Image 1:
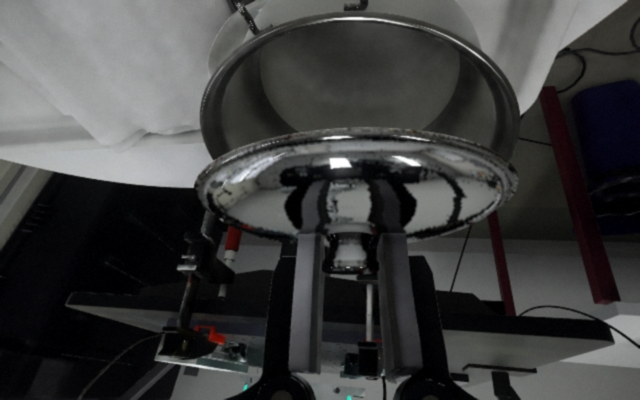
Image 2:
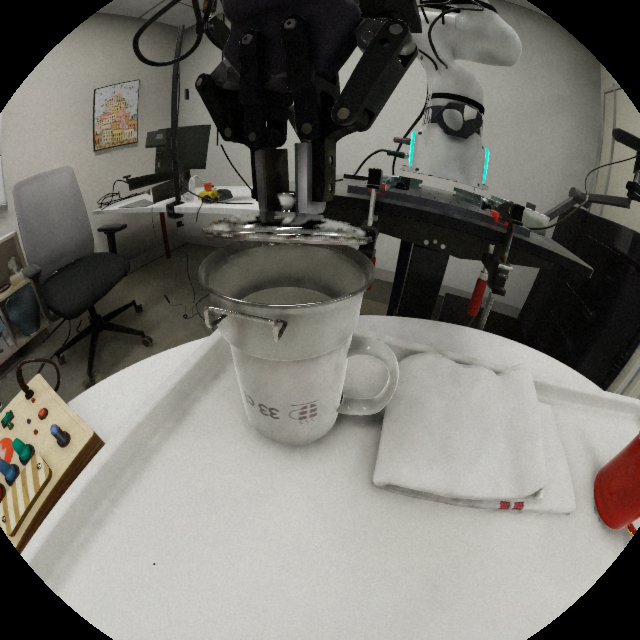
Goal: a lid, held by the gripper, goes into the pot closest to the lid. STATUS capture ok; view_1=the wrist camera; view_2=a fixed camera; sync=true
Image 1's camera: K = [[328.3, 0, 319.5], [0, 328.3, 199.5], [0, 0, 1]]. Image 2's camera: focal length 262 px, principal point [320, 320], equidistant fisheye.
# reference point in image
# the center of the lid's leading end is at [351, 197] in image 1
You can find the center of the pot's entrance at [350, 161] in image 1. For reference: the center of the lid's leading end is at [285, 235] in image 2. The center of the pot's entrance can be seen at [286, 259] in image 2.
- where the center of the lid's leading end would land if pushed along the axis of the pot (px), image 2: [285, 259]
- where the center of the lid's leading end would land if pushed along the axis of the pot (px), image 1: [353, 161]

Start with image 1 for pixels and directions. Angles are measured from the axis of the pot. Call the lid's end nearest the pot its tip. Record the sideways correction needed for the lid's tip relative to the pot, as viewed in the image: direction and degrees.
Right, 5°

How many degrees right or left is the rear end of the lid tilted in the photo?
5° right.
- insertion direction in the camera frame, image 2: [-0.06, 0.82, 0.57]
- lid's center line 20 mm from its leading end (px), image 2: [288, 199]
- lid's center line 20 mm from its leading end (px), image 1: [352, 260]
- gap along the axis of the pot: 1.43 cm

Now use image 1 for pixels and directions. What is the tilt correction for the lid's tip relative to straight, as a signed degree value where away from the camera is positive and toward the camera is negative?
+12°

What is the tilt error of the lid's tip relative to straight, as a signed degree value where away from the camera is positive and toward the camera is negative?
-12°
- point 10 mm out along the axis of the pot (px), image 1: [349, 185]

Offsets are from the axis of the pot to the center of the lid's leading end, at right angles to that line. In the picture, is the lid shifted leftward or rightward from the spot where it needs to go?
It's shifted rightward.
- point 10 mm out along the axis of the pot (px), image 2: [286, 243]
